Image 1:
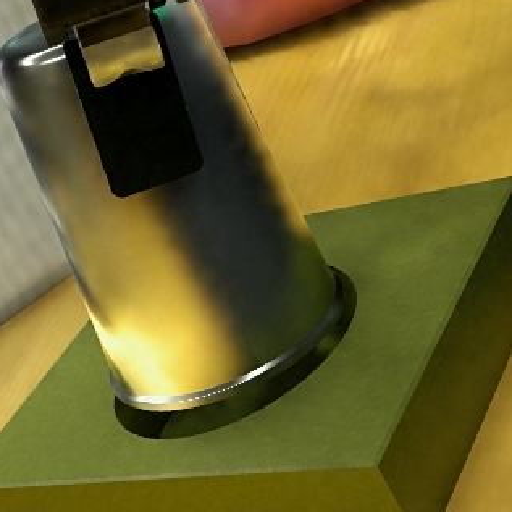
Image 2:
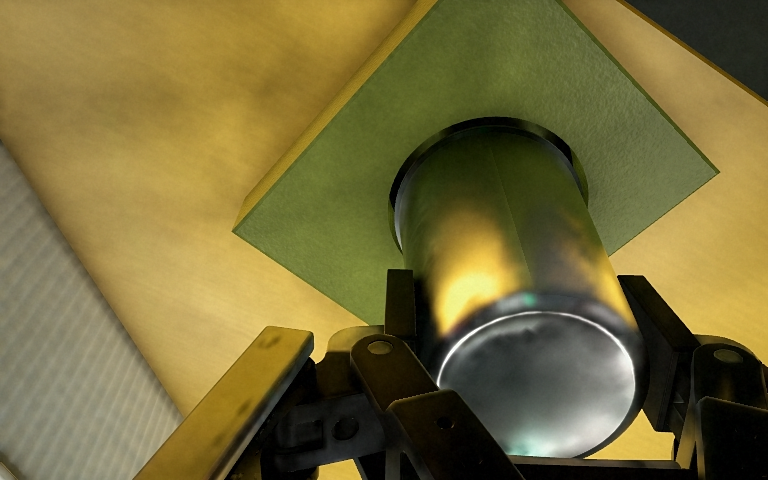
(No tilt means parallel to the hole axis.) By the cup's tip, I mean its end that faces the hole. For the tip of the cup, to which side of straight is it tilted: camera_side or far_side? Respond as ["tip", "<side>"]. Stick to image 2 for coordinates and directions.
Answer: ["tip", "far_side"]
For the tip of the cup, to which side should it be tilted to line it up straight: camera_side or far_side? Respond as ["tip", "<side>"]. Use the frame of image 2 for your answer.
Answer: ["tip", "camera_side"]
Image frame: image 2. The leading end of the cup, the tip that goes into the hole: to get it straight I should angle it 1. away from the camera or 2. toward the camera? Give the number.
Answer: 2
